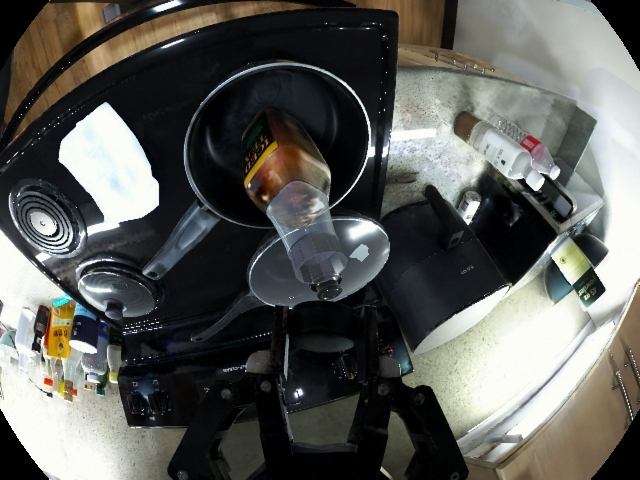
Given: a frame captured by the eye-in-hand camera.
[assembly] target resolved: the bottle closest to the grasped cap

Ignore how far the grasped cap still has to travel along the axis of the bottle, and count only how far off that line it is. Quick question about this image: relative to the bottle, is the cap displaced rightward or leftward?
It's displaced leftward.
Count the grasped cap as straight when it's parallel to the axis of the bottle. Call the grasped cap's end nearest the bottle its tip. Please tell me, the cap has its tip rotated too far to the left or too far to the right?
Too far to the right.
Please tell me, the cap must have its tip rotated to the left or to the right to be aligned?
To the left.
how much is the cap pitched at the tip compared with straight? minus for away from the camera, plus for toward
-5°
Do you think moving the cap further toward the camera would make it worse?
No
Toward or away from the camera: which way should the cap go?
Toward the camera
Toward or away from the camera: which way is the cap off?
Away from the camera
